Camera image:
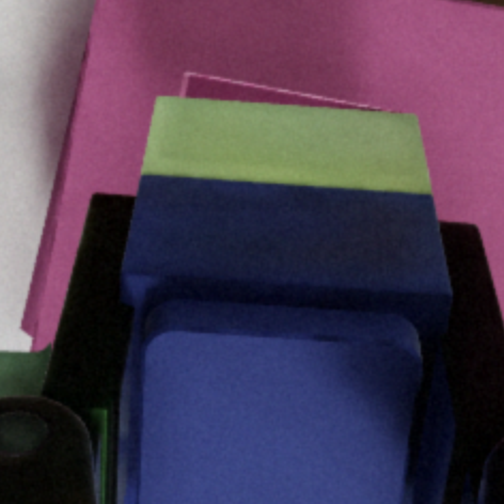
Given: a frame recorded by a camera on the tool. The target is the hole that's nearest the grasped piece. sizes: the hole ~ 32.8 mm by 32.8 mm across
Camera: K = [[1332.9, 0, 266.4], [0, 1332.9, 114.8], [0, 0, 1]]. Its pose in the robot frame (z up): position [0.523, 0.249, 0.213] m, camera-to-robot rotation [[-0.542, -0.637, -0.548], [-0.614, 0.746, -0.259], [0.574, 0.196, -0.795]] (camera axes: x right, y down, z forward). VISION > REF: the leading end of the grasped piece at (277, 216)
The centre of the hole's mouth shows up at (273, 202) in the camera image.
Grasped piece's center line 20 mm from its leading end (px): (276, 306)
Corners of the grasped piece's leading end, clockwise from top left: (156, 94), (417, 112), (388, 328), (147, 311)
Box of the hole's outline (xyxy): [142, 71, 404, 333]
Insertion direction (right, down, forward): [0.00, 0.00, 1.00]
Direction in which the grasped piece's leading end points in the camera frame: [0.01, -0.44, 0.90]

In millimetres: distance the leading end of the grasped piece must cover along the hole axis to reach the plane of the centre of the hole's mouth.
Unclear when looking along the axis: roughly 9 to 30 mm. A look from the side would settle it.
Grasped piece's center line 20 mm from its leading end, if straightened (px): (278, 229)
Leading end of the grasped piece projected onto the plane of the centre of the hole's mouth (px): (276, 202)

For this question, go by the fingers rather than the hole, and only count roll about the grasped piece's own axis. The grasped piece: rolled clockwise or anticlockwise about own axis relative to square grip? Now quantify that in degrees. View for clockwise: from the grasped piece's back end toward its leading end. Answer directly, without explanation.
1° anticlockwise

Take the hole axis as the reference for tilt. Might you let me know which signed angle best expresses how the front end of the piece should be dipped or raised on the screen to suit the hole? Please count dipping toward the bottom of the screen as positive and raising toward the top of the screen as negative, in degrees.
+26°

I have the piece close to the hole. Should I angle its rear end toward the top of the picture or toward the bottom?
Top

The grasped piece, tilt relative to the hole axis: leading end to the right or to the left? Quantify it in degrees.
1° right

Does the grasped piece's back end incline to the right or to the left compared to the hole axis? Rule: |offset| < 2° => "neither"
neither

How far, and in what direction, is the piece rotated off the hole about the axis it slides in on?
6 degrees counterclockwise

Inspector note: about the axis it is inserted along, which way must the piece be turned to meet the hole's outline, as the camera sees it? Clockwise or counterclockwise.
clockwise

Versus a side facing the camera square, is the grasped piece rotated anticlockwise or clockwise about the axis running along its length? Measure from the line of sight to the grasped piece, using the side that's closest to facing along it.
Clockwise

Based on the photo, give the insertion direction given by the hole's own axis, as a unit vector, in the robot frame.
[-0.55, -0.26, -0.79]

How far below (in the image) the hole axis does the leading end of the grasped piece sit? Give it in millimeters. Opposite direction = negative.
0.1

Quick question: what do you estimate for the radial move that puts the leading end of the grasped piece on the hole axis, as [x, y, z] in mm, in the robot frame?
[0.2, 0.1, -0.2]

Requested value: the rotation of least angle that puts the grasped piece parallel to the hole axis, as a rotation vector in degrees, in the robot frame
[15, 16, -15]
